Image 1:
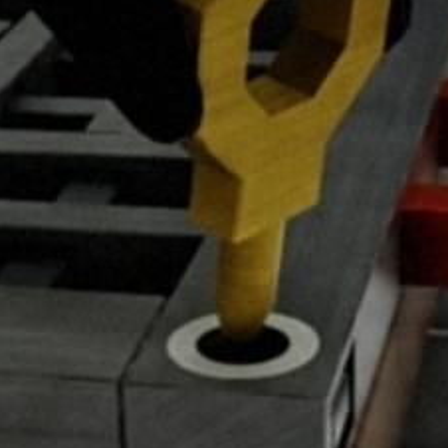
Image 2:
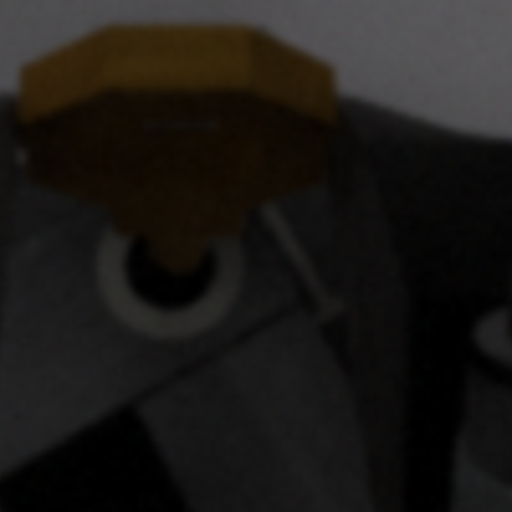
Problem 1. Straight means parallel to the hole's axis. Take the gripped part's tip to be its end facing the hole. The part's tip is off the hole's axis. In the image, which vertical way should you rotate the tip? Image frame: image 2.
Up
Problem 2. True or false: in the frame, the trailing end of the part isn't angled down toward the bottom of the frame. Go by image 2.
True
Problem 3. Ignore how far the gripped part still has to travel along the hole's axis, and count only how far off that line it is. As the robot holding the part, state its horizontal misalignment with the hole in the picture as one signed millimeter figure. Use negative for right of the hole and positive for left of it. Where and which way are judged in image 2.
-0.8 mm
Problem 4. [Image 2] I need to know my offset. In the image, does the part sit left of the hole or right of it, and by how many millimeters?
Right of it, 0.8 mm
